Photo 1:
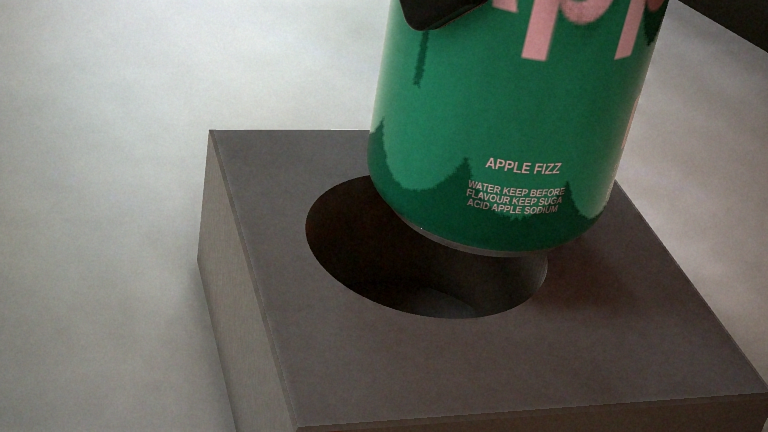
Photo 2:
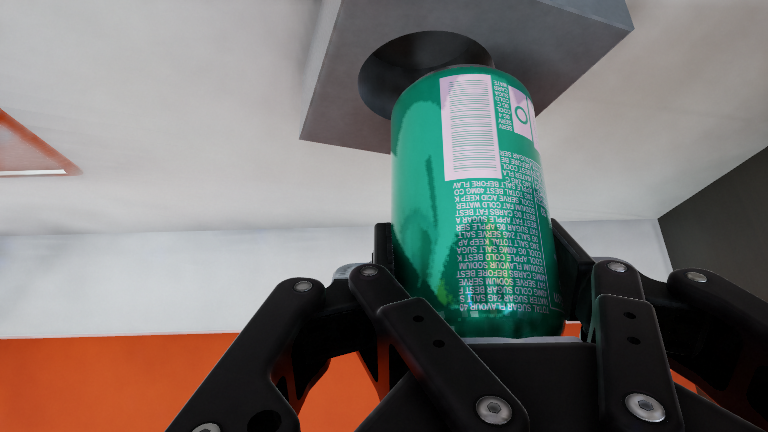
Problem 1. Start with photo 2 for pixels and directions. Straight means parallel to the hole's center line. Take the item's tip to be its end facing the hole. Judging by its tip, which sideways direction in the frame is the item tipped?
Right

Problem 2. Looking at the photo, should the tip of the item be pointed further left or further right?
It should be pointed further left.

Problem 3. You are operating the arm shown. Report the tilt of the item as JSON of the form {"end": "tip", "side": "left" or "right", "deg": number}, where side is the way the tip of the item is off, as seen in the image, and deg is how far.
{"end": "tip", "side": "right", "deg": 2}

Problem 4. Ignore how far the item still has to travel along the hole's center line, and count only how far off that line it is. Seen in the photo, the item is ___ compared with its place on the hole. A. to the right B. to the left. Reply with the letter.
A

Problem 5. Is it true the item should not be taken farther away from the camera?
Yes
